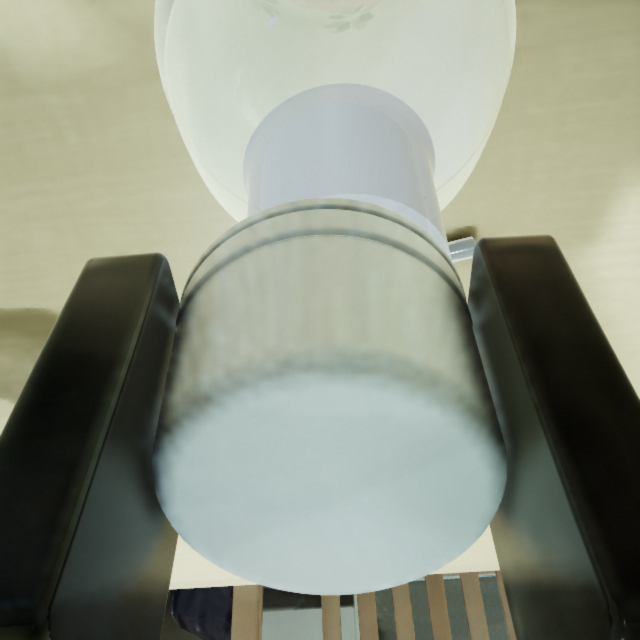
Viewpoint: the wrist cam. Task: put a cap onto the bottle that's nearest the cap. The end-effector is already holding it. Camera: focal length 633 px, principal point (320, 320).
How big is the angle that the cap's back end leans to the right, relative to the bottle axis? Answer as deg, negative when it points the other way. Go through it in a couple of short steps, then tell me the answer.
Leading end at (321, 324)
20 mm back along its center line: (322, 461)
If it were straight, that would be at (324, 486)
The difference has a component of 0.7 px to the left
At about 11.43 px/mm, that's 0.7 / 11.43 = 0.1 mm
Its back end leans asin(0.1 / 20) = 0° that way
So: 0
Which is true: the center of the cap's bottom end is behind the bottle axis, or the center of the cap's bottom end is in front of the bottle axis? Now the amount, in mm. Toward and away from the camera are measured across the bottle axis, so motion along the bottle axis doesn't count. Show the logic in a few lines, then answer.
Leading end at (321, 324), bottle at (349, 281)
Gap along the axis ≈ 7.5 mm
Pushed straight on, it lands at (321, 279)
Its miss has a component of 2.5 px toward the viewer
Scale that way ≈ 6.21 px/mm
Offset = 2.5 / 6.21 = 0.4 mm
So: 0.4 mm in front
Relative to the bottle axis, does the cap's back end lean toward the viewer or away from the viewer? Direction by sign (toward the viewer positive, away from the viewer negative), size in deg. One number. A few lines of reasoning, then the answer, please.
Leading end at (321, 324)
20 mm back along its center line: (322, 461)
If it were straight, that would be at (324, 486)
The difference has a component of 21.2 px toward the viewer
At about 6.02 px/mm, that's 21.2 / 6.02 = 3.5 mm
Its back end leans asin(3.5 / 20) = 10° that way, so its leading end points away from the viewer
So: 10
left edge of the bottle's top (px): (244, 285)
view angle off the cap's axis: 36 degrees
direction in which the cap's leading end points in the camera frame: [0.00, -0.58, 0.81]
